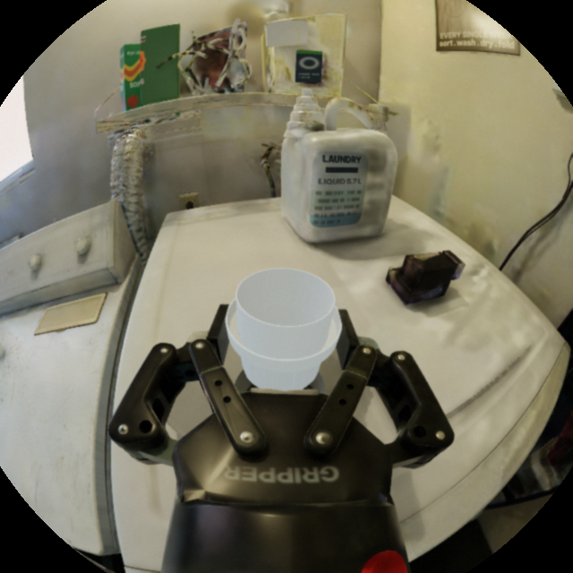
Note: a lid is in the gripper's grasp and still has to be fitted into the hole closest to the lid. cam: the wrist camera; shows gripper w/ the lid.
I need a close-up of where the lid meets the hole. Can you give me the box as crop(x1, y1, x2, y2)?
crop(200, 270, 420, 490)
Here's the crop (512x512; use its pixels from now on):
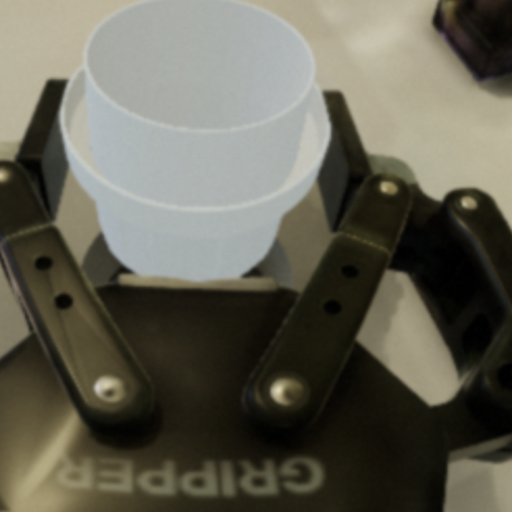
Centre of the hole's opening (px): [185, 283]
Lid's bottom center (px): [188, 214]
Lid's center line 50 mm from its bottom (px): [197, 97]
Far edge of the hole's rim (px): [181, 195]
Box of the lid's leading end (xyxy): [99, 151, 276, 290]
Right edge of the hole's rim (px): [292, 275]
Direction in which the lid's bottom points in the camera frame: [-0.06, 0.83, 0.55]
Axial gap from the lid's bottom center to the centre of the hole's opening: 4.8 mm
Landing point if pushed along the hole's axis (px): [188, 221]
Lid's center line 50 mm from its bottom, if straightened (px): [184, 111]
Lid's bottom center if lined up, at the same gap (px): [184, 277]
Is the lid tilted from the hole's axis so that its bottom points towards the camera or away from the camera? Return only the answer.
Towards
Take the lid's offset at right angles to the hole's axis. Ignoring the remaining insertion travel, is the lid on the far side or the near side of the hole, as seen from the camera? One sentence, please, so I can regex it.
It is on the far side.
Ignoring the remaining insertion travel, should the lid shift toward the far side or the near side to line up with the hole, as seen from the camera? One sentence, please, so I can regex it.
It should shift toward the near side.
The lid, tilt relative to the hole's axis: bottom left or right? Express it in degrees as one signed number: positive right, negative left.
-4
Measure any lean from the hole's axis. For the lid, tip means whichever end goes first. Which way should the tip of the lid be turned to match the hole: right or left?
Right
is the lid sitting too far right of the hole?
yes
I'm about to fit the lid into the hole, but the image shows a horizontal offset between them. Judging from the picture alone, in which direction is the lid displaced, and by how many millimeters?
Right, 2.1 mm.
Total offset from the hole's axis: 22.9 mm
